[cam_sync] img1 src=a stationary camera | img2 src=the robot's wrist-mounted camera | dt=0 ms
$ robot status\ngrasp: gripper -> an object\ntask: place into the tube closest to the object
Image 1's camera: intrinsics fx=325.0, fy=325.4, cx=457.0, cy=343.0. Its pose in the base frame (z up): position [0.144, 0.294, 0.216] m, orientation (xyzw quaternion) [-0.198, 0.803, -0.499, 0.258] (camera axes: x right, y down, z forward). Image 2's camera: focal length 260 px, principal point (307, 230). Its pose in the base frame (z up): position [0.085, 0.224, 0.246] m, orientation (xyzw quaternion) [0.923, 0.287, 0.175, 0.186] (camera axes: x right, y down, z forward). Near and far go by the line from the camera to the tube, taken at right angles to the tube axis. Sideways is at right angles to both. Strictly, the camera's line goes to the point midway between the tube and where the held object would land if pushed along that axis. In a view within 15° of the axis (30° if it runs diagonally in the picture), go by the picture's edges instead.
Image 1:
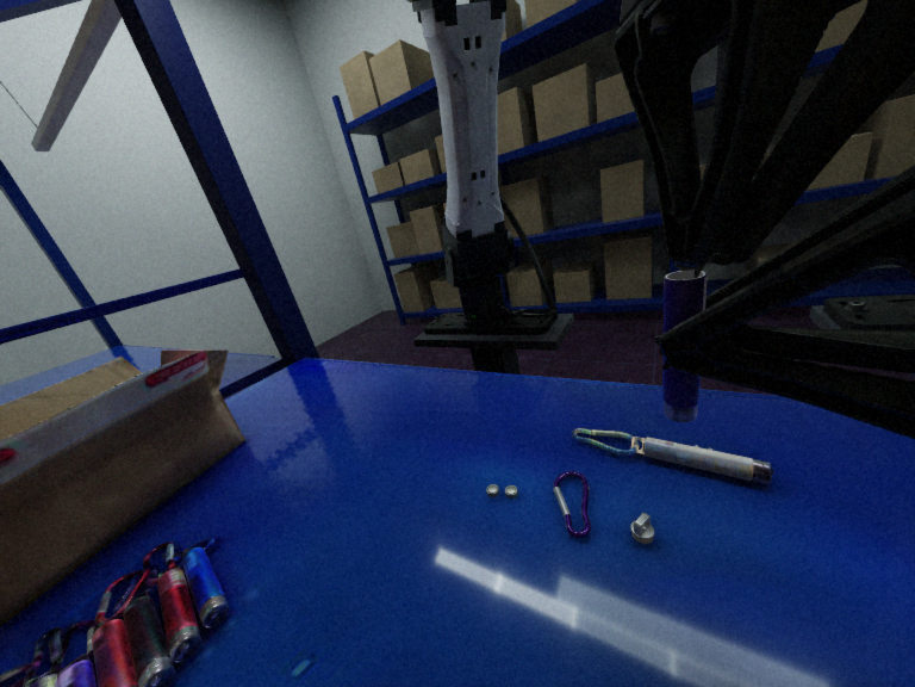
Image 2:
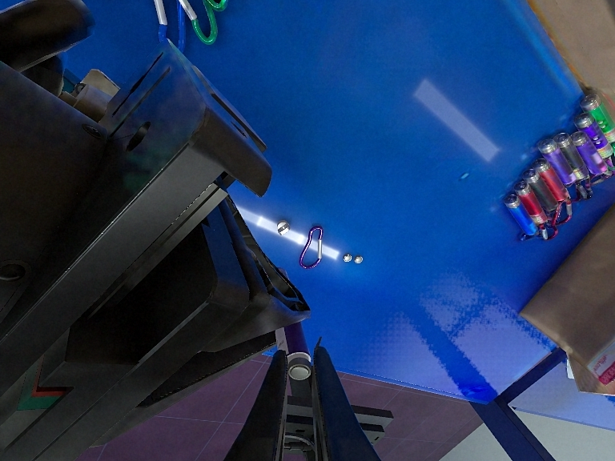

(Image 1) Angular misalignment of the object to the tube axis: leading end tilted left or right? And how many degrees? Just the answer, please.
Left, 12°
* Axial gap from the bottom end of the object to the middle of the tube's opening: 5.9 mm
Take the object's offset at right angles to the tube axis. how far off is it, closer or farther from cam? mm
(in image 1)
closer, 5.4 mm
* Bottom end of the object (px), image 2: (299, 365)
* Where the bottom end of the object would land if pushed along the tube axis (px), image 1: (696, 279)
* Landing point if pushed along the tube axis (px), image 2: (296, 351)
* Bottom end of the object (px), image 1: (696, 261)
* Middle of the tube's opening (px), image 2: (296, 362)
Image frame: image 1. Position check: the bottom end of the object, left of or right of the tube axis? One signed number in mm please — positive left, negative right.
-3.2
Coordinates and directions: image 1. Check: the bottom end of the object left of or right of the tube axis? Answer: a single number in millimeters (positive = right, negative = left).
3.2
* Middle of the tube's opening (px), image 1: (684, 275)
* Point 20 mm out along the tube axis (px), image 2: (306, 414)
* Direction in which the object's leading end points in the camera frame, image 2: [-0.01, -0.39, 0.92]
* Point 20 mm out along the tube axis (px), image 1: (687, 217)
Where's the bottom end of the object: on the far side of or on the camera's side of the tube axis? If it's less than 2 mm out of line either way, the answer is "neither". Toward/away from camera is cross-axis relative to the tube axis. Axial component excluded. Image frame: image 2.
Camera's side
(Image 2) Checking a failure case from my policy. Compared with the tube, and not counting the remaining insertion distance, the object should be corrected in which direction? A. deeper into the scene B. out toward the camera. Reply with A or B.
A
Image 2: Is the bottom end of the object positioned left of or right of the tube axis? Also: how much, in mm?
Right, 1.1 mm
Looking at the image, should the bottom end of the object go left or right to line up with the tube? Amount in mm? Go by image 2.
Left, 1.1 mm
